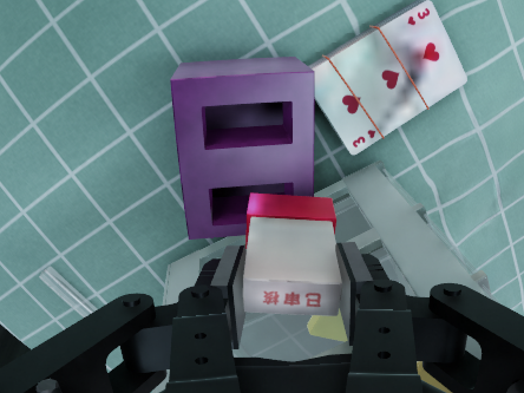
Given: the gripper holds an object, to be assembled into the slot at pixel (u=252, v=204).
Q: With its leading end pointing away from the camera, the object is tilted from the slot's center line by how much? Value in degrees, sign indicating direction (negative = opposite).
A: 2
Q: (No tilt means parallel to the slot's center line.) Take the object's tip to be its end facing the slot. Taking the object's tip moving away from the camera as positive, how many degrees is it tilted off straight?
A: 2°
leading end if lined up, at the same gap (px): [253, 212]
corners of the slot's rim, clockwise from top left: [208, 188], [293, 182], [293, 219], [212, 226]
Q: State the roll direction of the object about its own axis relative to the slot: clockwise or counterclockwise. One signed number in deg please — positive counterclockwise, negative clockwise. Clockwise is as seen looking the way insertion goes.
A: -5
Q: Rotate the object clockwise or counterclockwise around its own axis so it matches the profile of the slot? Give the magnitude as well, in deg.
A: counterclockwise, 5°
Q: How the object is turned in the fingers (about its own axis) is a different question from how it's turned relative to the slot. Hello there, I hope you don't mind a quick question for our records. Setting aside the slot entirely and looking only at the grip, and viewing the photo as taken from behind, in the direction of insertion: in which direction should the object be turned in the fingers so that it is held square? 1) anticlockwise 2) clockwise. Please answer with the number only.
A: 1
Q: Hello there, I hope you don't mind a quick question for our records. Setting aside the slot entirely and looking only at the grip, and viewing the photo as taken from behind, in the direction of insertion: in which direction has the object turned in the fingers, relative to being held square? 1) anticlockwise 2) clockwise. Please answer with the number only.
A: 2
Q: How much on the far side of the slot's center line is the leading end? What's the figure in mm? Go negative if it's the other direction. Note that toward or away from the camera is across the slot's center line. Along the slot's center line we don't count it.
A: 4.7
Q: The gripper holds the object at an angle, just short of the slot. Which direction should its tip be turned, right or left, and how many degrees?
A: Left, 8 degrees
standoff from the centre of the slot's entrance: 7.9 mm
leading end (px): [289, 212]
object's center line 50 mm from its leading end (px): [291, 275]
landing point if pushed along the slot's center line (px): [287, 204]
